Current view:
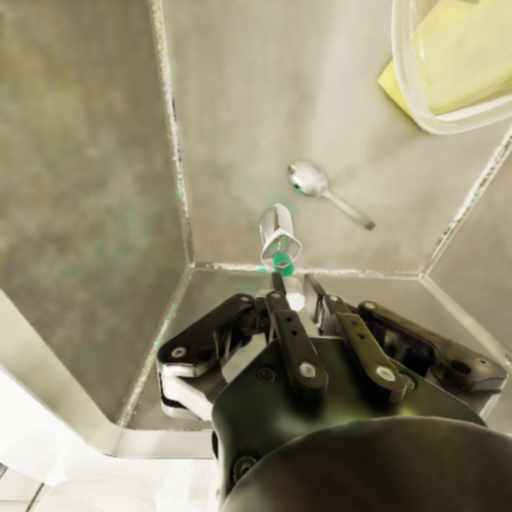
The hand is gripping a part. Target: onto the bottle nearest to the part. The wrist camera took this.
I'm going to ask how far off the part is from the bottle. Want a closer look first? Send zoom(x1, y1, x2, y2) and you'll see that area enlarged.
zoom(240, 220, 340, 320)
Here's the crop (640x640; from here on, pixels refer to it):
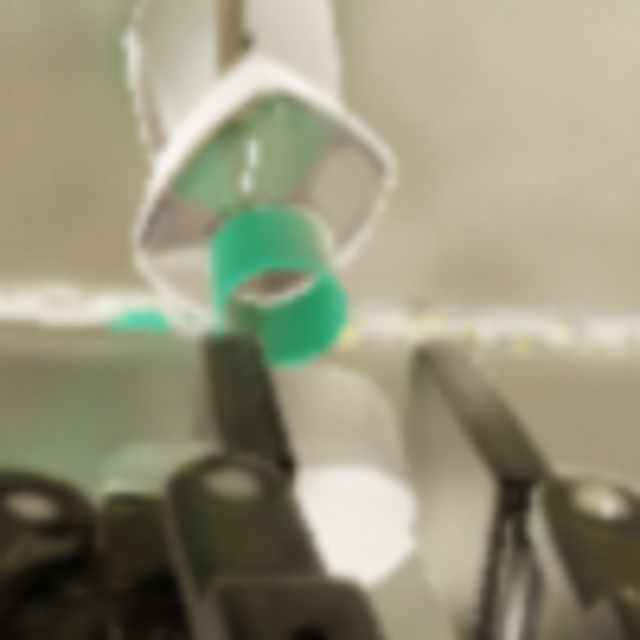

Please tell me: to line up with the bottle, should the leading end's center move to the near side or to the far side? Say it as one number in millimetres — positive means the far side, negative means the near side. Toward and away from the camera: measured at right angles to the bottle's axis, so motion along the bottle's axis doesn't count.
3

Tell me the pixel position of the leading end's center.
[304, 432]

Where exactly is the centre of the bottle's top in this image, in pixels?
[280, 316]

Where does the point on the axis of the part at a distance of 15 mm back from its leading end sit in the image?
[323, 515]

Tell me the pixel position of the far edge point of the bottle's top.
[290, 366]

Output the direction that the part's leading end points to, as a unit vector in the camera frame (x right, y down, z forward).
[-0.03, -0.56, 0.83]

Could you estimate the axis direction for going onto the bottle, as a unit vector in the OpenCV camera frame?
[-0.01, -0.56, 0.83]

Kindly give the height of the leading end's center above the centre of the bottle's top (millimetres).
29 mm

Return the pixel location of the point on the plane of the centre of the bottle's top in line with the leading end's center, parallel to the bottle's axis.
[278, 299]
